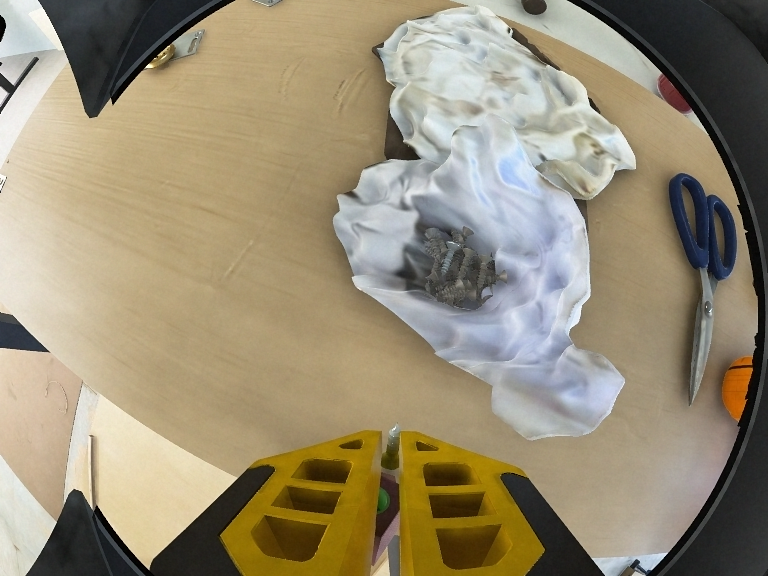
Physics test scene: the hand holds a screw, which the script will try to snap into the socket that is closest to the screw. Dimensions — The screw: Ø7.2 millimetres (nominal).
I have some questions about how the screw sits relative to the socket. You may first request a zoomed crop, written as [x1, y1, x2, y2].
[300, 390, 470, 560]
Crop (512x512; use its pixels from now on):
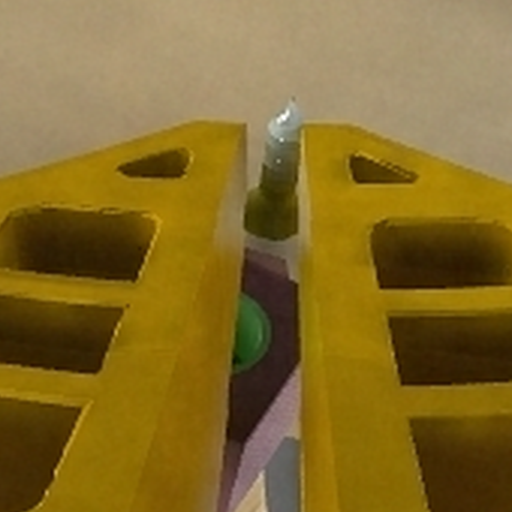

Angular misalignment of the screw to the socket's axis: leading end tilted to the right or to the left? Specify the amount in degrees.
1° right

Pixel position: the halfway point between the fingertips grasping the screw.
(273, 163)

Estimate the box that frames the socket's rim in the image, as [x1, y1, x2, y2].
[159, 290, 261, 368]

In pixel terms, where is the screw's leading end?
(271, 218)

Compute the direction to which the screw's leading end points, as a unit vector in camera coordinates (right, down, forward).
[-0.11, 0.94, 0.32]

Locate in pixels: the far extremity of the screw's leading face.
(275, 193)

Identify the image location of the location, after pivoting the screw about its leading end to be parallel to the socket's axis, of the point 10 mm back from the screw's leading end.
(286, 147)

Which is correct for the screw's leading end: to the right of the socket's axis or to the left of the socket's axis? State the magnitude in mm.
4 mm right

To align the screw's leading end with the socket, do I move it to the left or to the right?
left

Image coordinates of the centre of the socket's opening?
(210, 328)

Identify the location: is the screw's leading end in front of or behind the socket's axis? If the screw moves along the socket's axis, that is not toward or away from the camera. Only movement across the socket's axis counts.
behind

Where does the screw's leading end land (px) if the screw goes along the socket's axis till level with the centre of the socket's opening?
(250, 314)

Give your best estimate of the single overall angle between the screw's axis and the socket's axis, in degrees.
1

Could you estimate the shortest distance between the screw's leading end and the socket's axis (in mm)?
5
